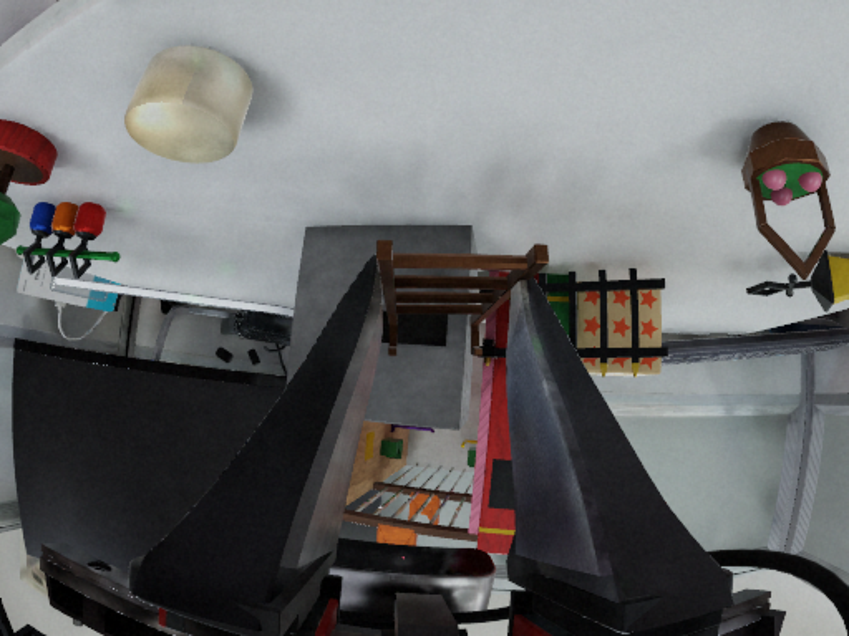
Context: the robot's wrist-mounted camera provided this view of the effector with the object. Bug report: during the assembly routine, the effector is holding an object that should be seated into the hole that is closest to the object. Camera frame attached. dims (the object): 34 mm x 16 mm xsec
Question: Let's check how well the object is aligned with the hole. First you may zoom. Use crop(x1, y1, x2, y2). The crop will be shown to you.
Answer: crop(200, 160, 520, 480)
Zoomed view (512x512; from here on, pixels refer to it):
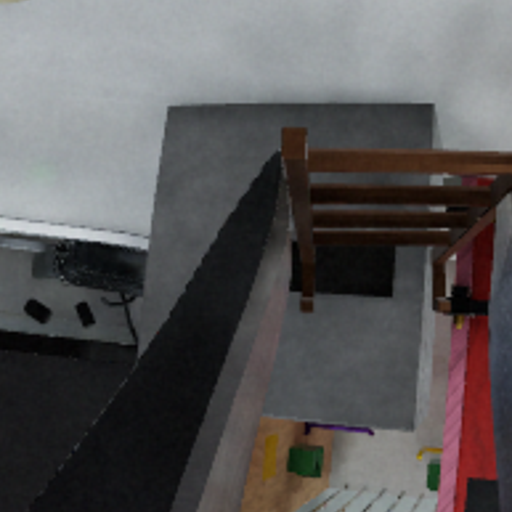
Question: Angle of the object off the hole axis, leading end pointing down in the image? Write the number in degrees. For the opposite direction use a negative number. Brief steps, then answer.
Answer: Leading end at (373, 280)
50 mm back along its center line: (396, 239)
If it were straight, that would be at (326, 245)
The difference has a component of 4.9 px up in the image
At about 5.99 px/mm, that's 4.9 / 5.99 = 0.8 mm
Its rear end leans asin(0.8 / 50) = 1° that way, so its leading end points down in the image
Final answer: 1
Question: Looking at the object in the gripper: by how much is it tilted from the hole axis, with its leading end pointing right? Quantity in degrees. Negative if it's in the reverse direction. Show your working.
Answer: Leading end at (373, 280)
50 mm back along its center line: (396, 239)
If it were straight, that would be at (326, 245)
The difference has a component of 68.0 px right
At about 6.0 px/mm, that's 68.0 / 6.0 = 11.3 mm
Its rear end leans asin(11.3 / 50) = 13° that way, so its leading end points left
Final answer: -13
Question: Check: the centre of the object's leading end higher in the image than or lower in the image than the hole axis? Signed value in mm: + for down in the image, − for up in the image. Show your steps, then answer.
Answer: Leading end at (373, 280), hole at (326, 258)
Gap along the axis ≈ 11.9 mm
Pushed straight in, it lands at (380, 285)
Its miss has a component of 28.0 px down in the image
Scale that way ≈ 3.83 px/mm
Offset = 28.0 / 3.83 = 7.3 mm
Final answer: 7.3
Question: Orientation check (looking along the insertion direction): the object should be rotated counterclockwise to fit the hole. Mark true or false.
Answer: False
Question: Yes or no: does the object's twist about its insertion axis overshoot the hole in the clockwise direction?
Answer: No
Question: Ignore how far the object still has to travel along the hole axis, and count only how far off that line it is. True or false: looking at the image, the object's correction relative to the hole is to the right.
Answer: False
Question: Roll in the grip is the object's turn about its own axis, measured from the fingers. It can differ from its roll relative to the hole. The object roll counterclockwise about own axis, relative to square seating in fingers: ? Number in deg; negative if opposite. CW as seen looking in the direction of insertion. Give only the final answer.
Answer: 5
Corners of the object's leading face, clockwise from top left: (302, 248), (442, 249), (444, 311), (301, 311)
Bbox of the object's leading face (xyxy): [301, 248, 444, 311]
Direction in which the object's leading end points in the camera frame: [-0.05, 0.17, 0.98]
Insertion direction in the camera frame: [0.18, 0.16, 0.97]
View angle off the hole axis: 15°
